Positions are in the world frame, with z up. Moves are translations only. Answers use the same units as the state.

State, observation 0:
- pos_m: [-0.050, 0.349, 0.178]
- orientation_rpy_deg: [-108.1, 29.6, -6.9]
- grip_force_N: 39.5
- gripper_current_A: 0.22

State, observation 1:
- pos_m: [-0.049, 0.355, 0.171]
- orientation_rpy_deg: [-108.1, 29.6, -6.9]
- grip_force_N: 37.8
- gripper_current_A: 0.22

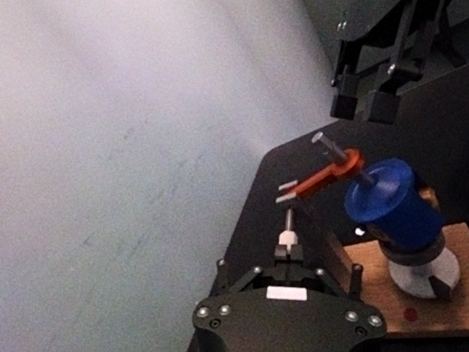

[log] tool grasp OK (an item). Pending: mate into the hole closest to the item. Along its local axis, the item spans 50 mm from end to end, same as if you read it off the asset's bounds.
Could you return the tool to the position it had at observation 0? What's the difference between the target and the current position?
[-0.001, -0.006, 0.007]
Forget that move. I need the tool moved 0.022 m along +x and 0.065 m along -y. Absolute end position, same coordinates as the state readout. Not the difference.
[-0.027, 0.290, 0.171]
